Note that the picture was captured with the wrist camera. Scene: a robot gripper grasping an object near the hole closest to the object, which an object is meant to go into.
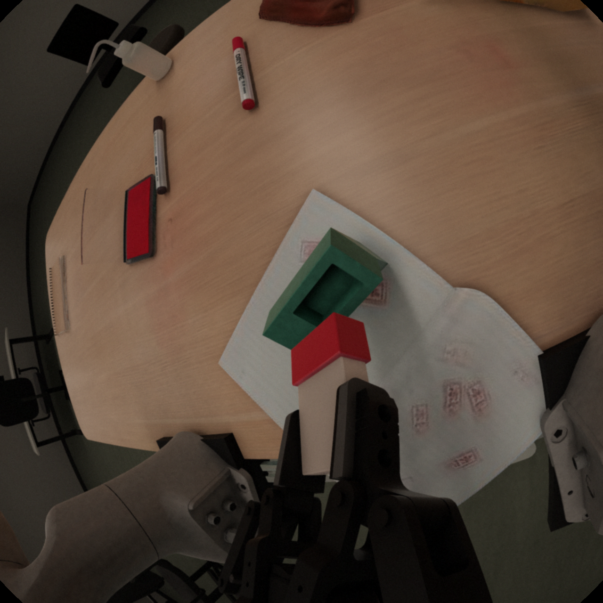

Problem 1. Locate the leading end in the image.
x=325, y=336

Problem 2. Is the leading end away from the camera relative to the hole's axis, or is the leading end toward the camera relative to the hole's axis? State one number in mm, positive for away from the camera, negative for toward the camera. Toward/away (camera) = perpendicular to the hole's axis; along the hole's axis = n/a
+0.5

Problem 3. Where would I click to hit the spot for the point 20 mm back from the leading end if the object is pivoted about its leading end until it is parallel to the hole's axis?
x=324, y=366

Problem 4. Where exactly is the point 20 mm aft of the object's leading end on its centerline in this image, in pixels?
x=329, y=373

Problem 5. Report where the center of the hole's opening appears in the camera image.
x=327, y=299

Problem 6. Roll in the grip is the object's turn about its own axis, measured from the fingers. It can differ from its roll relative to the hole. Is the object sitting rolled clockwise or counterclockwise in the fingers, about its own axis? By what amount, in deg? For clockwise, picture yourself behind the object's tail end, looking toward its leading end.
Clockwise, 1 deg

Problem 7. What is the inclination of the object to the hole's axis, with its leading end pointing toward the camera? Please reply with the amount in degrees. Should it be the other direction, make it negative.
+16

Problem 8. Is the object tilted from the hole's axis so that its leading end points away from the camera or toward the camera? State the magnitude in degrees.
Toward, 16 deg

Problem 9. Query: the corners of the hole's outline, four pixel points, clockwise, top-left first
x=332, y=263, x=364, y=283, x=322, y=330, x=292, y=313

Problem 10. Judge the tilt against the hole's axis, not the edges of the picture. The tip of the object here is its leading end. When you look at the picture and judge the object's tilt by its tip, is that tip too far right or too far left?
The tip is too far left.

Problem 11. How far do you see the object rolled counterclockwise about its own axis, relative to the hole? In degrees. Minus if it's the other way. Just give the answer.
0

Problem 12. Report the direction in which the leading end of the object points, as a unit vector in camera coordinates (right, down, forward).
[-0.05, -0.77, 0.63]

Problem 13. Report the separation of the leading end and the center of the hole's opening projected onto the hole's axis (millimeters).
32.4 mm

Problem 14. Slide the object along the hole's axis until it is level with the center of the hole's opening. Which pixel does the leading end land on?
x=326, y=299

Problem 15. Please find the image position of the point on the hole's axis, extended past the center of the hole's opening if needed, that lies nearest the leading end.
x=325, y=336
